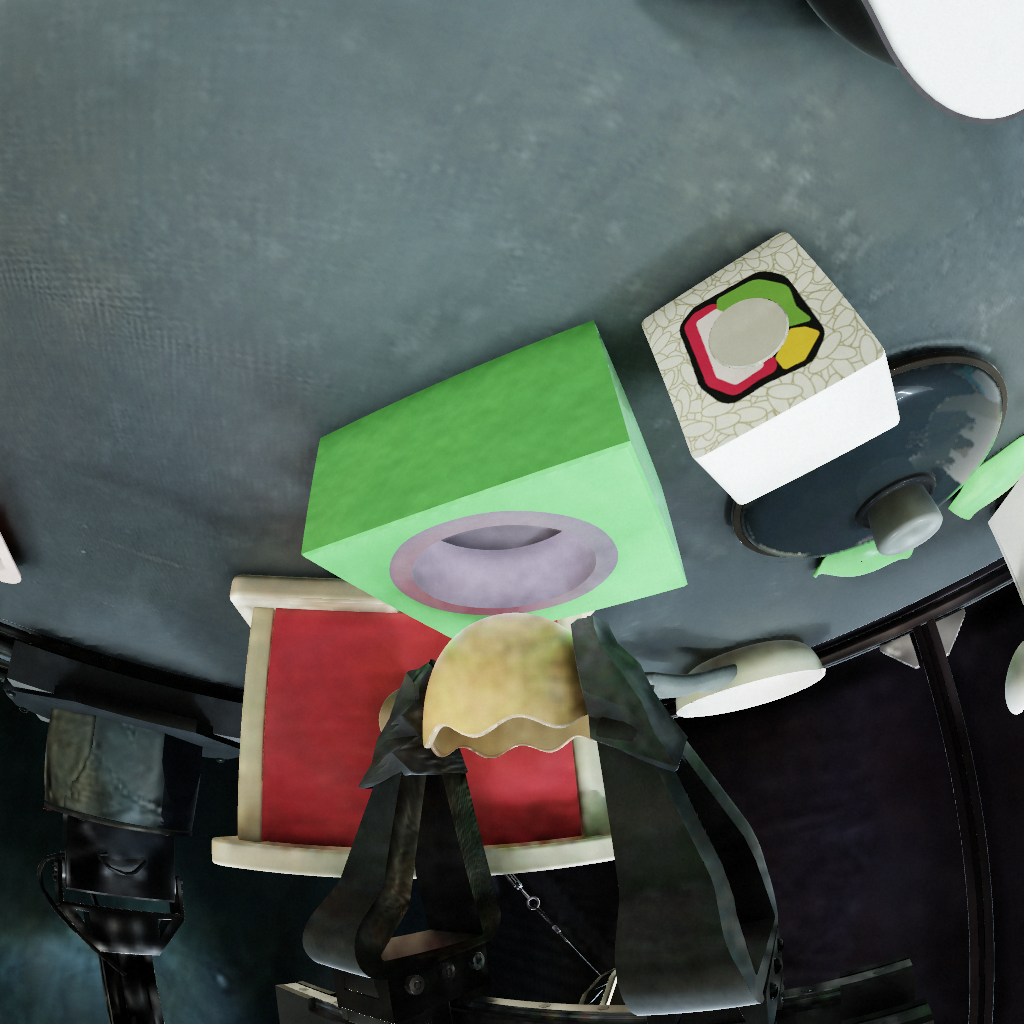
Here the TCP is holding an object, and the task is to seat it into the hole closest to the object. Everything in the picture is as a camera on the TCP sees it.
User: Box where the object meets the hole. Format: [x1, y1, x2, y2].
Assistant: [300, 430, 660, 790]
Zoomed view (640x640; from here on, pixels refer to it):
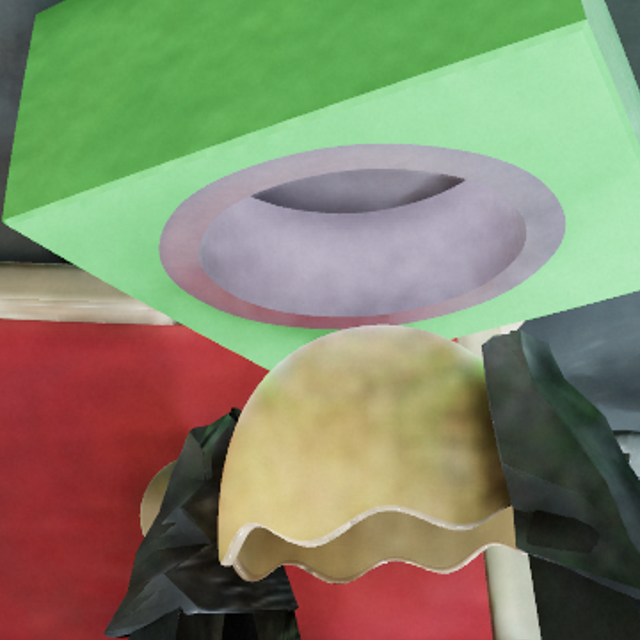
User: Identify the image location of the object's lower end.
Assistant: (370, 337)
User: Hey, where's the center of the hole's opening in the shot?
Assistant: (363, 254)
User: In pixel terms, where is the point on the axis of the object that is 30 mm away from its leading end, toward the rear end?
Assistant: (389, 554)
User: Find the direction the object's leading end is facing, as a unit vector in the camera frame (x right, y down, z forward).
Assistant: [-0.08, -0.83, 0.55]
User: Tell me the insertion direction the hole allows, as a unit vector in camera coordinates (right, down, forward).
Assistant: [-0.08, -0.84, 0.54]
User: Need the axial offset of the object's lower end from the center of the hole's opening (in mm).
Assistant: 7.8 mm
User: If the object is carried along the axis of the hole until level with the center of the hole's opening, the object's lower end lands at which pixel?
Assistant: (366, 285)
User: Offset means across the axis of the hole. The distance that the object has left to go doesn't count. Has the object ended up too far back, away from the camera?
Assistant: Yes
